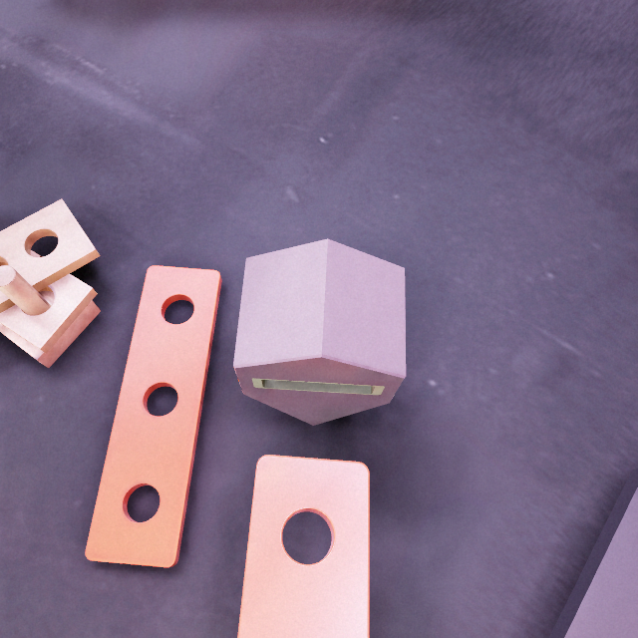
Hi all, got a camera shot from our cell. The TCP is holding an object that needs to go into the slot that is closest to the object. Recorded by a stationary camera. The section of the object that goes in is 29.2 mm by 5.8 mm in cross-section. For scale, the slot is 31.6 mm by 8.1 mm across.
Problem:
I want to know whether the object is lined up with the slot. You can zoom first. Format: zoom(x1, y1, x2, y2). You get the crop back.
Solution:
zoom(190, 250, 570, 630)
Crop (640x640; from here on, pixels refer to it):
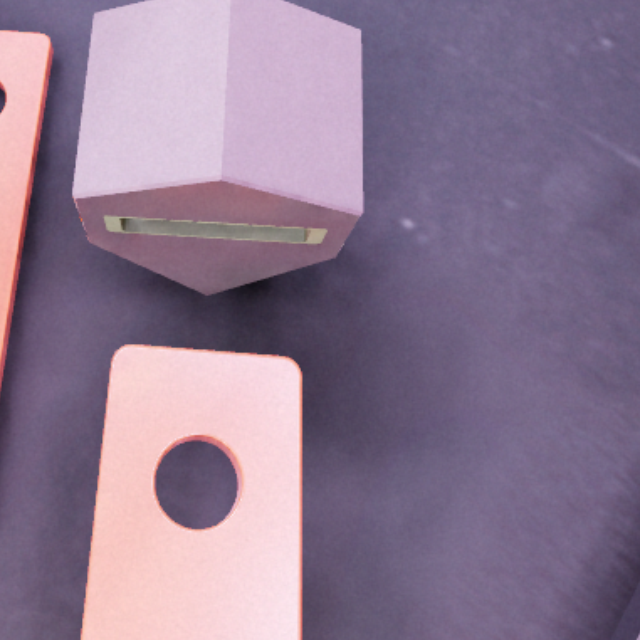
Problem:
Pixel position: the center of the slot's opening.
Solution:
[215, 230]
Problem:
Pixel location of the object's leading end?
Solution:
[206, 353]
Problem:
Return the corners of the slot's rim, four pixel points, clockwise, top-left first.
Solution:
[119, 217], [312, 229], [305, 242], [122, 231]
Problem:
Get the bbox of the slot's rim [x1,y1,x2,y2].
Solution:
[119, 217, 312, 242]
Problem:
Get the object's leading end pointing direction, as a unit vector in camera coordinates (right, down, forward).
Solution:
[0.05, -0.89, 0.45]
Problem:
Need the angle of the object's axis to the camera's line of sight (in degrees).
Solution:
78
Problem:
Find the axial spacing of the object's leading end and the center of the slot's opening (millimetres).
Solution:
20.8
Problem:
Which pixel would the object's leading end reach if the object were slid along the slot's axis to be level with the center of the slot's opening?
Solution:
[213, 223]
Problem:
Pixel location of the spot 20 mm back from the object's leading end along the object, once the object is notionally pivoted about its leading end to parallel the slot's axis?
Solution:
[198, 493]
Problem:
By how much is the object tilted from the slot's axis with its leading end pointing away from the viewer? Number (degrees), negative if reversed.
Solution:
+4
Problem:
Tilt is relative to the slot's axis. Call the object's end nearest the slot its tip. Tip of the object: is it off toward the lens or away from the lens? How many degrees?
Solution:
Away from the lens, 4°
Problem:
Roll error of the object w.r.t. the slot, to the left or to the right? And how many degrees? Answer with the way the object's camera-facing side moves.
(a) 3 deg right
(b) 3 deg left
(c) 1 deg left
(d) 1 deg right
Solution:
a
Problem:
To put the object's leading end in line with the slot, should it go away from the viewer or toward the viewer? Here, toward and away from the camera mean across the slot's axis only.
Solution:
away
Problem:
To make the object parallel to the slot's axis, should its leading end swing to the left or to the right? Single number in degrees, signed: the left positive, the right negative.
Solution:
0
